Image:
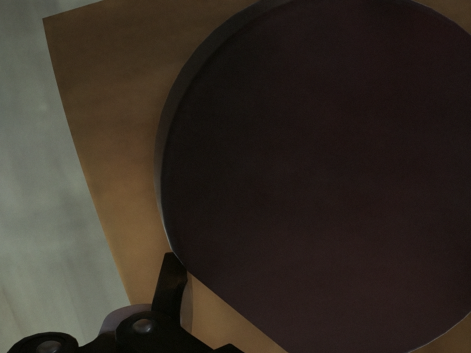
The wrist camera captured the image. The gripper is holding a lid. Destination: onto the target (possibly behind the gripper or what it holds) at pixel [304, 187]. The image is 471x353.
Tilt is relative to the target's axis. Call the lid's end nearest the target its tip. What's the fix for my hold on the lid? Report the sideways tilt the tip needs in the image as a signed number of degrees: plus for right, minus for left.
-5°
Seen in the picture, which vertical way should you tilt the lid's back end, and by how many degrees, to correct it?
Up, 5°
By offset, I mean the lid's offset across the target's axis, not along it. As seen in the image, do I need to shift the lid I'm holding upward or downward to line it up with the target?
downward
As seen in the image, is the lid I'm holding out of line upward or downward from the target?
upward
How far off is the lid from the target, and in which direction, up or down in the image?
10.5 mm up
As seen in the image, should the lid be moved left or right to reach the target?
Right
